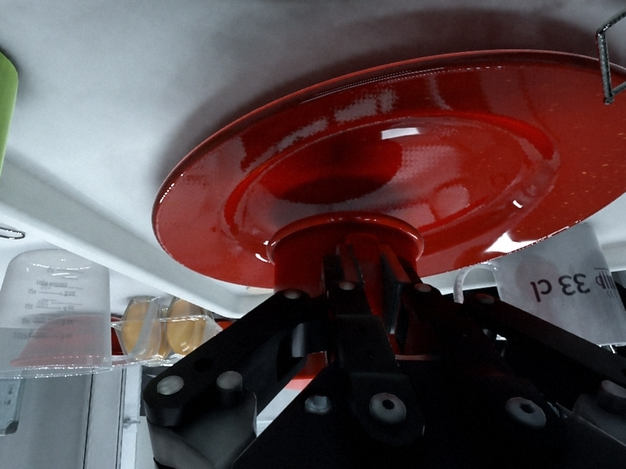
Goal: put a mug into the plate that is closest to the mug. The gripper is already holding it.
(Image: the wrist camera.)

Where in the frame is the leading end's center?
[343, 246]
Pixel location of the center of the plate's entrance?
[386, 232]
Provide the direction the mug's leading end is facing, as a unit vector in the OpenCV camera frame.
[0.03, -0.91, 0.41]
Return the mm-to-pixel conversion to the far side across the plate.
0.6
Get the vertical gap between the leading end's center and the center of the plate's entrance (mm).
5.3 mm
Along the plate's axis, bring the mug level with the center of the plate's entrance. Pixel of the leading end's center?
[342, 238]
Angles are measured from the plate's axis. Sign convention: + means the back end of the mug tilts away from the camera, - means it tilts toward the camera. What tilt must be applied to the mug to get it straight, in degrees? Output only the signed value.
+5.7
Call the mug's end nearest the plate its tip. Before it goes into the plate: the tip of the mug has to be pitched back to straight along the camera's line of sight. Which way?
Toward the lens
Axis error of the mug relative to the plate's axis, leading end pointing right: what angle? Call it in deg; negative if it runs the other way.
+5.0
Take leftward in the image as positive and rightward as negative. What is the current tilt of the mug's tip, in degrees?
-5.0°
